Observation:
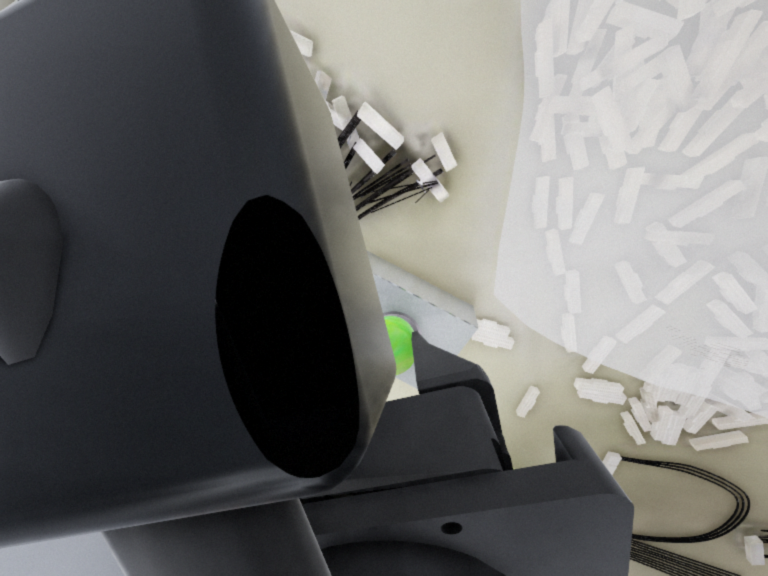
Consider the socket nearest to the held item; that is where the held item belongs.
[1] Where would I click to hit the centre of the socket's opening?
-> [395, 334]
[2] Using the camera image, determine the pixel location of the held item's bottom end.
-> [390, 338]
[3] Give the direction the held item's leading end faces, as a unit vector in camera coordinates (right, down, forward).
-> [0.07, -0.24, 0.97]
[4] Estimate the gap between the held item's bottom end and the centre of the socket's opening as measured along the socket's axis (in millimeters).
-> 17.0 mm
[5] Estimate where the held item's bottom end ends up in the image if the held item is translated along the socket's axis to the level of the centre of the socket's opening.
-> [395, 324]
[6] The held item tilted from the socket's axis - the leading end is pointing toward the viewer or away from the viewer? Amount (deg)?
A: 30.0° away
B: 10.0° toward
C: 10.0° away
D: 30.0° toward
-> C
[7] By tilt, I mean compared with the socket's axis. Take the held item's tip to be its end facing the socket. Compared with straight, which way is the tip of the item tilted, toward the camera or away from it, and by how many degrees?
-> Away from the camera, 10.0°
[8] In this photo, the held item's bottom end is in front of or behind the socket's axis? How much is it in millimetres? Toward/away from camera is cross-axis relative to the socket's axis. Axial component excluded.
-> in front, 7.4 mm
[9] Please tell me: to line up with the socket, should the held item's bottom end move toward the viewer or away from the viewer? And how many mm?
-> away, 7.4 mm
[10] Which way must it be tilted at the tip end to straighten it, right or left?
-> right
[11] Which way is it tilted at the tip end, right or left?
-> left
